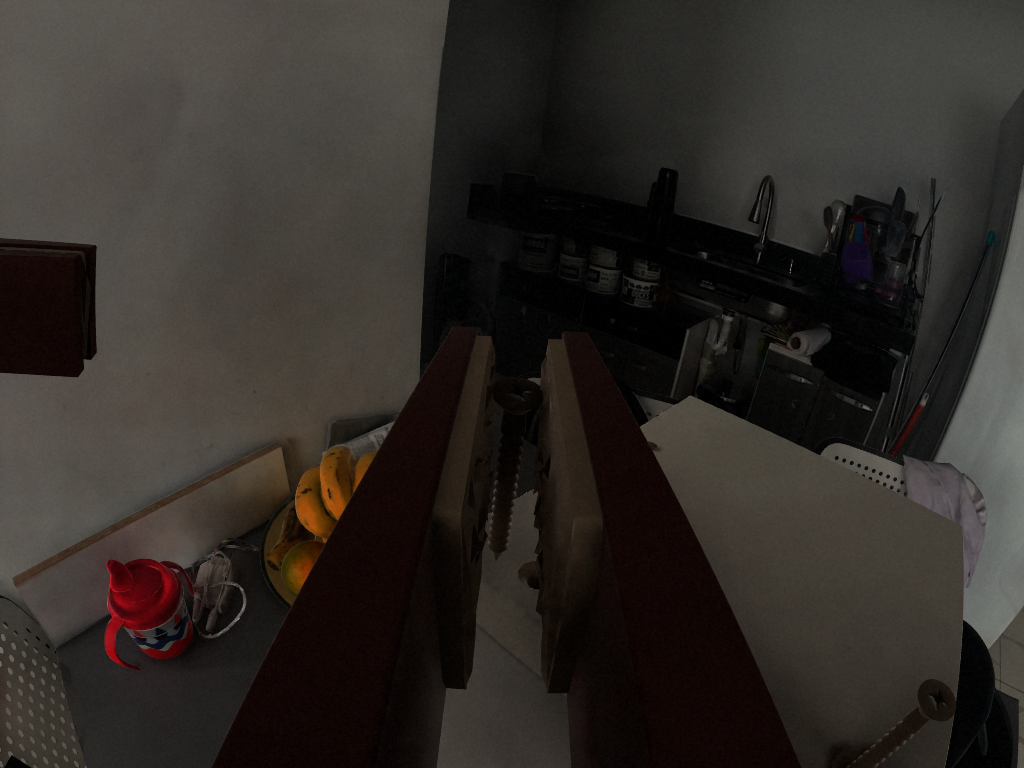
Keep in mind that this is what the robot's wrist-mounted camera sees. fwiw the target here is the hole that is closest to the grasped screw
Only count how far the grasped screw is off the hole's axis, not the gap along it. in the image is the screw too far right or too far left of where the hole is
too far left
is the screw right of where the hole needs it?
no
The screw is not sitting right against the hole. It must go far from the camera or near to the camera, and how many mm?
Far from the camera, by 3.0 mm.
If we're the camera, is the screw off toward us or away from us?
toward us
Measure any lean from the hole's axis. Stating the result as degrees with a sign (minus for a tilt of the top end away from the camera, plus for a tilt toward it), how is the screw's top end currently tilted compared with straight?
+7°
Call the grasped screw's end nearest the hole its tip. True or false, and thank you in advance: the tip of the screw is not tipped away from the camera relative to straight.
False
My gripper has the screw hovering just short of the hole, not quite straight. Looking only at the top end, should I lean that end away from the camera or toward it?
Away from the camera.
